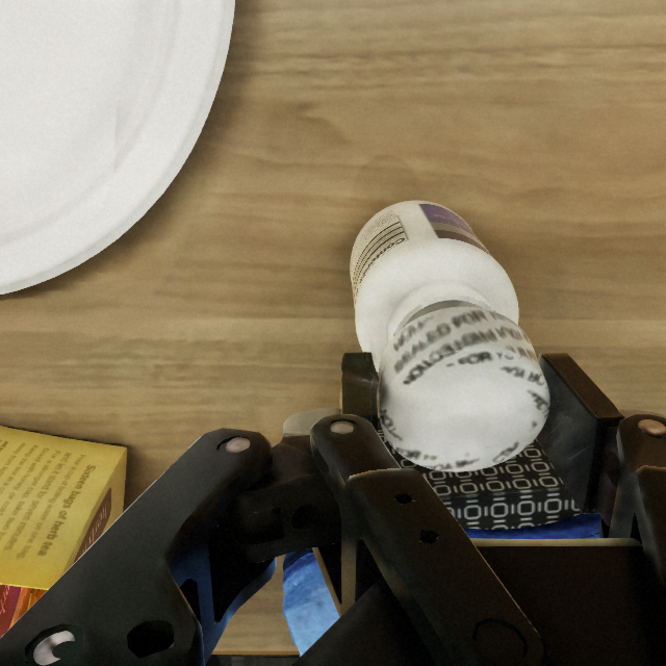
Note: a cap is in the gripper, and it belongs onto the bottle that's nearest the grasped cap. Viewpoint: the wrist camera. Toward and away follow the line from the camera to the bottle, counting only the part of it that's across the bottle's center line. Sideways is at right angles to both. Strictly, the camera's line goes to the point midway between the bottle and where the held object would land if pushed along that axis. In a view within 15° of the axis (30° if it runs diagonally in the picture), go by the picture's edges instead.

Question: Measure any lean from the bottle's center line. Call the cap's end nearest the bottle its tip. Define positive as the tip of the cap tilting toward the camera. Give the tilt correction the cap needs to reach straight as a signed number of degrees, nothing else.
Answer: -15
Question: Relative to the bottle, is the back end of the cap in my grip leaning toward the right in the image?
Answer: No
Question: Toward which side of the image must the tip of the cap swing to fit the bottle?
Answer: Left
